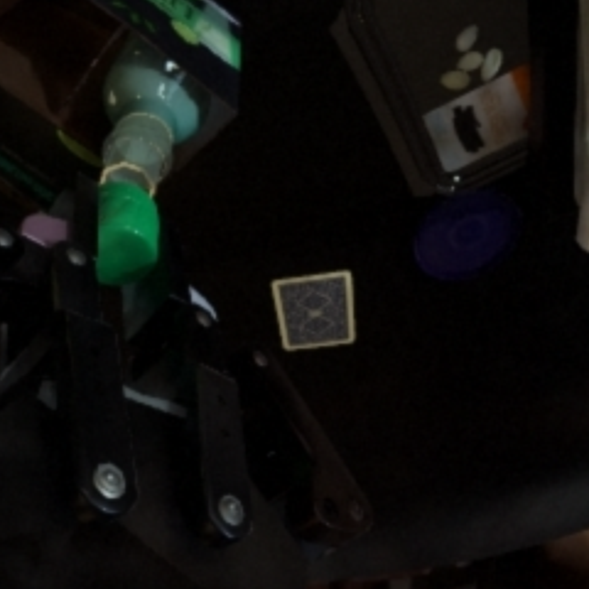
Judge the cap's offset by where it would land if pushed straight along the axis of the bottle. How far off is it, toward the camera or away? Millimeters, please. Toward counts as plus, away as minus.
+5 mm

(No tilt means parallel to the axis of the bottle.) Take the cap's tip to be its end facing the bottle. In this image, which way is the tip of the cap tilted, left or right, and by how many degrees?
Left, 9 degrees

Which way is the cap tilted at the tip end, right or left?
Left
